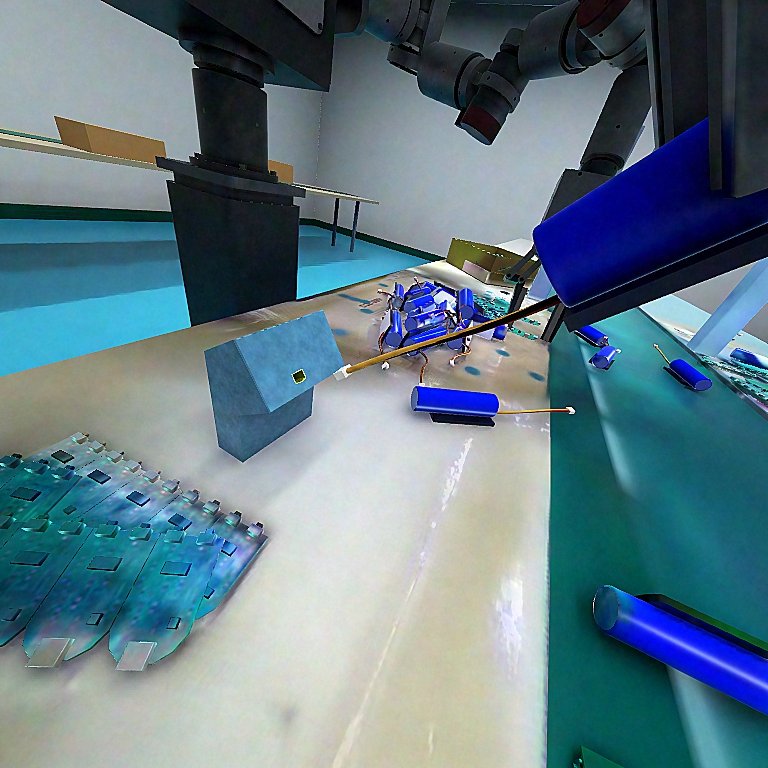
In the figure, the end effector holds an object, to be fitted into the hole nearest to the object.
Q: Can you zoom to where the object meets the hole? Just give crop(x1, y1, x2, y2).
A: crop(200, 260, 400, 460)
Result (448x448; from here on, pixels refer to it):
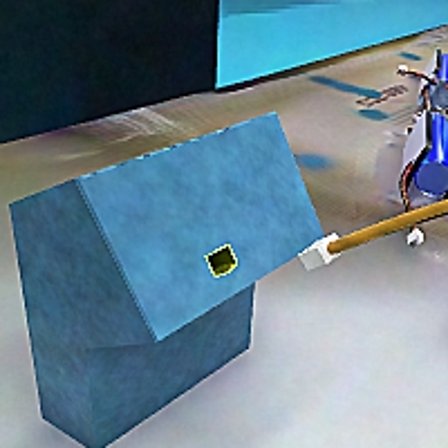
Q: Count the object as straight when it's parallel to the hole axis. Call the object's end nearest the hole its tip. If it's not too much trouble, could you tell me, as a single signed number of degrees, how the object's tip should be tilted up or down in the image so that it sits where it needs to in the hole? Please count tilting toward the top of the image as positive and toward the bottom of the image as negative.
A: +13°
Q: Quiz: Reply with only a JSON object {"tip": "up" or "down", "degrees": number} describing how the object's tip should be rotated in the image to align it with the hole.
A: {"tip": "up", "degrees": 13}
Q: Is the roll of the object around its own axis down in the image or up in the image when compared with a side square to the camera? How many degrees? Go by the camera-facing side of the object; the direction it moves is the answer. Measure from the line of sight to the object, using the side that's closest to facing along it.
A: down, 7°
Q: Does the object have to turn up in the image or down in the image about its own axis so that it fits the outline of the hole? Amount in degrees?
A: up, 5°
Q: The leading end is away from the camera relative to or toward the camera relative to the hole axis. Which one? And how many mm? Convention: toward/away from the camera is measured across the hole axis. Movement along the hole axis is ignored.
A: toward, 7.9 mm
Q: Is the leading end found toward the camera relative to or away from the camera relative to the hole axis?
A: toward
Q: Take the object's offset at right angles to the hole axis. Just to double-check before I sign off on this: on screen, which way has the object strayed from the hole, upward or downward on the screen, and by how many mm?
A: Downward, 2.2 mm
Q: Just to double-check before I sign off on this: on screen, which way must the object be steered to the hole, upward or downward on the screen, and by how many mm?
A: Upward, 2.2 mm
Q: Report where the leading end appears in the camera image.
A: [312, 256]
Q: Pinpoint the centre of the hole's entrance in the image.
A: [222, 261]
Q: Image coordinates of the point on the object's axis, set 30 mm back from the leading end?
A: [435, 190]
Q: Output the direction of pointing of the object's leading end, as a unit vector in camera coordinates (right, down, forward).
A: [-0.70, 0.30, 0.65]
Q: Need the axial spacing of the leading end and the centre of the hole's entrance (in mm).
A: 34.4 mm
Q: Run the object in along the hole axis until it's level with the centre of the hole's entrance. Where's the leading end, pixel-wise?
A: [194, 277]
